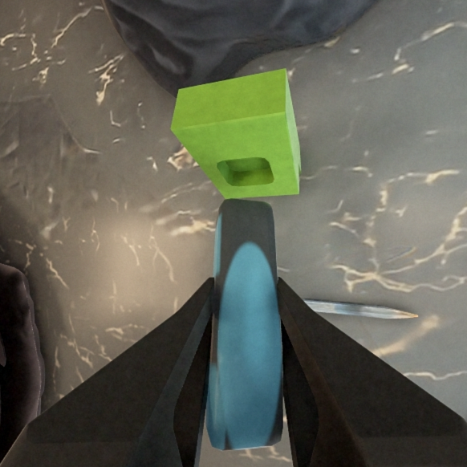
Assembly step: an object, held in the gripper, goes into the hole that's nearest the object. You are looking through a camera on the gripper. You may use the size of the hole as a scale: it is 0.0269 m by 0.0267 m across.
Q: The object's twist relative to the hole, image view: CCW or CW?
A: CW

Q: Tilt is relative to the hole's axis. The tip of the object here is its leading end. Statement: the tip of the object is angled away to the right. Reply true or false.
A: false

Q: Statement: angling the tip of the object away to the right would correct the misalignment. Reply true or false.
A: true

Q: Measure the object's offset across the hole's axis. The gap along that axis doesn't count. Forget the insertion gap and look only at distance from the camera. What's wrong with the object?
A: Too far from the camera.

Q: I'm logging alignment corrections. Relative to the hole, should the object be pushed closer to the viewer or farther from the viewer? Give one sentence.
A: It should be pushed closer to the viewer.

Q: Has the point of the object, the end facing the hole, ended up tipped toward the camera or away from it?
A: Away from it

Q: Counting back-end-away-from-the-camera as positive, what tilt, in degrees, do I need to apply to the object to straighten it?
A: 5.6 degrees

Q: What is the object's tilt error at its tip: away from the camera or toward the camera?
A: The tip is off by 5.6° away from the camera.

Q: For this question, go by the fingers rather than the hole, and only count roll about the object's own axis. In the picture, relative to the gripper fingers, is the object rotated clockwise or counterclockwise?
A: It's rotated clockwise.

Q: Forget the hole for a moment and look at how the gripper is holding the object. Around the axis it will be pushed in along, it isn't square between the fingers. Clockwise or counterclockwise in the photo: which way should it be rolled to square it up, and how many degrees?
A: counterclockwise, 11.5 degrees

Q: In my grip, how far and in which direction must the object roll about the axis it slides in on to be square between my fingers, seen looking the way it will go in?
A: 11.5° counterclockwise
